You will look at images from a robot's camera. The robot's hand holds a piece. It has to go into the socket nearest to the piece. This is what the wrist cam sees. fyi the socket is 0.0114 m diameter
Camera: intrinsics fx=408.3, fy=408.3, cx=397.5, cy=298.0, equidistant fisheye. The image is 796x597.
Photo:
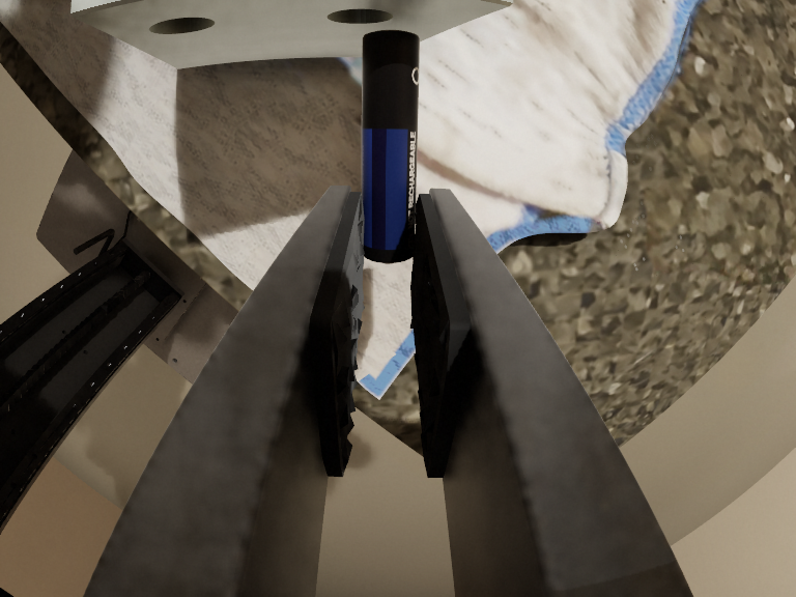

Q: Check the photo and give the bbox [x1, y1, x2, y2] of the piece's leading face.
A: [362, 27, 419, 39]

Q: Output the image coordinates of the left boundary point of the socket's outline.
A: [327, 17]

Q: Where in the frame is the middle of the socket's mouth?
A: [360, 16]

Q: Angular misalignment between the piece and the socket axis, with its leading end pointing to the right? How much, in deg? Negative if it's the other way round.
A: 0

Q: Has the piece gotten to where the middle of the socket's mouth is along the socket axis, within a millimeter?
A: No

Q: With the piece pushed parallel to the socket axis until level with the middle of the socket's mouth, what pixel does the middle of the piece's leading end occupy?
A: [391, 20]

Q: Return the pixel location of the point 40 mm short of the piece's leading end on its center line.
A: [388, 241]

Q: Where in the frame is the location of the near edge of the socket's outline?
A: [358, 8]

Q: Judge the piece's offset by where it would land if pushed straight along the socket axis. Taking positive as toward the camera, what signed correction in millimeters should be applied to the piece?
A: +2.6 mm

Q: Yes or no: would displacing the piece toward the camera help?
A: Yes

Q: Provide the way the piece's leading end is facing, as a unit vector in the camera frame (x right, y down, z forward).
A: [0.02, -0.91, -0.42]

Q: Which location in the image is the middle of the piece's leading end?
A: [391, 33]

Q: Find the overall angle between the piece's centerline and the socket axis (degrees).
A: 1°
